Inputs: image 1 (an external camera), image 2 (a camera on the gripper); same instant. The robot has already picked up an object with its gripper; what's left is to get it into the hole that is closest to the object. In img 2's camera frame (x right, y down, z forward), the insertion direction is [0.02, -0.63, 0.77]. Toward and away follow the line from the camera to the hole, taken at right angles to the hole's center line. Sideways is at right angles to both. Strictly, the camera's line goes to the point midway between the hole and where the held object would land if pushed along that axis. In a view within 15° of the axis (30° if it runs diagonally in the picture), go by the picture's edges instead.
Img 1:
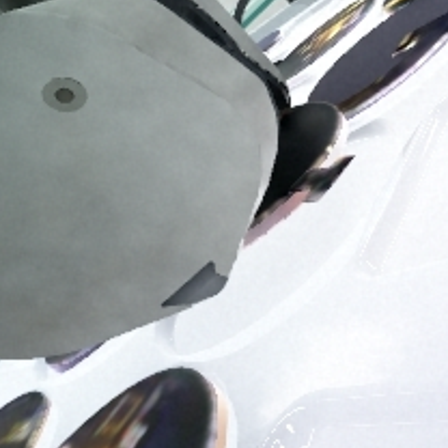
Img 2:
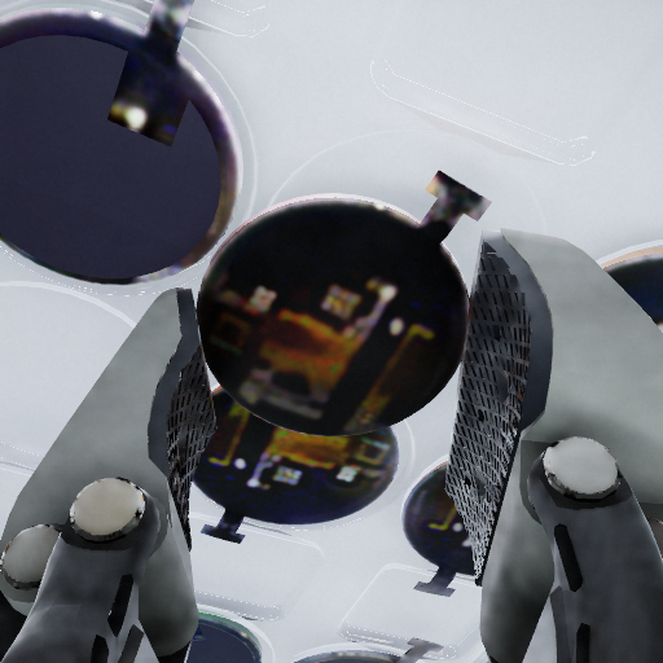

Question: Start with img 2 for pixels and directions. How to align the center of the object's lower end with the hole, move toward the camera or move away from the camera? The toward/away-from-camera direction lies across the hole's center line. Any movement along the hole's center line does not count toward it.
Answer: Toward
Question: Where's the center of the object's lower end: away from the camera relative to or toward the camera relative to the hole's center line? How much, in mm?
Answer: 8 mm away
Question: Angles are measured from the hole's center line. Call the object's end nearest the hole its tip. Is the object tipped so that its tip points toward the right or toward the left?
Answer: Its tip points toward the left.
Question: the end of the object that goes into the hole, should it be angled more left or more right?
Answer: right
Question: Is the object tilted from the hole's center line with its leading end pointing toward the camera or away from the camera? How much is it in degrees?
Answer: 8.4° away
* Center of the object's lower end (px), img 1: (239, 190)
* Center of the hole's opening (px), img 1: (277, 221)
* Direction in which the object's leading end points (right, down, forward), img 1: [0.52, 0.81, 0.29]
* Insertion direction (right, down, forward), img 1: [0.63, 0.74, 0.23]
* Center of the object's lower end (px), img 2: (333, 320)
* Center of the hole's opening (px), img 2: (402, 265)
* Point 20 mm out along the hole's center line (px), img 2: (409, 342)
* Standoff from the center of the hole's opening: 4 mm
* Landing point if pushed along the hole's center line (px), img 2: (333, 304)
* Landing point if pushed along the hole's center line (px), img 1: (255, 207)
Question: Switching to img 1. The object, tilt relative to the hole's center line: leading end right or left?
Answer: Left
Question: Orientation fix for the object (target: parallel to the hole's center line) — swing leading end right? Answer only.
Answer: Yes
